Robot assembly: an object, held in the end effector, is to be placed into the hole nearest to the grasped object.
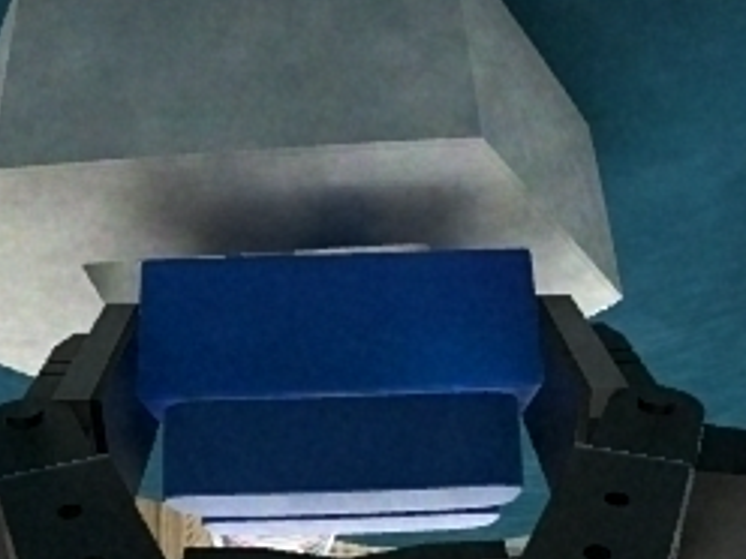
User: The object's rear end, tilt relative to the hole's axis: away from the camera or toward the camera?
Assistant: away

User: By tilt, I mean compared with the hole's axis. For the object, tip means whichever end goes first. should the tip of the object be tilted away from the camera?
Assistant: yes

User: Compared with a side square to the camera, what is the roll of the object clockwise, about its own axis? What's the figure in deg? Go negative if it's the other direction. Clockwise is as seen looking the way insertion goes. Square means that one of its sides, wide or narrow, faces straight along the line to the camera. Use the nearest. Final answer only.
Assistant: -1

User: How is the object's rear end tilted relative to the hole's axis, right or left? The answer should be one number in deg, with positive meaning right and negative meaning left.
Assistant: -2

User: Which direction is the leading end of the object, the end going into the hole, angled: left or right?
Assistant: right

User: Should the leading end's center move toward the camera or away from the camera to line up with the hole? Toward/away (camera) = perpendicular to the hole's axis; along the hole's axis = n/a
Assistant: away

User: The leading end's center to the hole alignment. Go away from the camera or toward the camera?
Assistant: away

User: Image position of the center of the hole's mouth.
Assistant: x=269, y=322

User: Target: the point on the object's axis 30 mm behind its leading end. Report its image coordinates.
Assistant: x=344, y=478

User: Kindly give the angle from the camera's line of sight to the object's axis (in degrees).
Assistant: 71°

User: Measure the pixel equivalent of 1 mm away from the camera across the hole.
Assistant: 1.9

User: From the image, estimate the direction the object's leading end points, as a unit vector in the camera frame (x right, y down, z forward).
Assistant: [-0.04, -0.93, 0.36]

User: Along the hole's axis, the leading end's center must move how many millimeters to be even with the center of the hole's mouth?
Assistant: 9.4 mm

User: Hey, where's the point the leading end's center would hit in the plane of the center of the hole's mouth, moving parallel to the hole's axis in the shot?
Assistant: x=337, y=268

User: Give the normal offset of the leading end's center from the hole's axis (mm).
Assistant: 28.4 mm
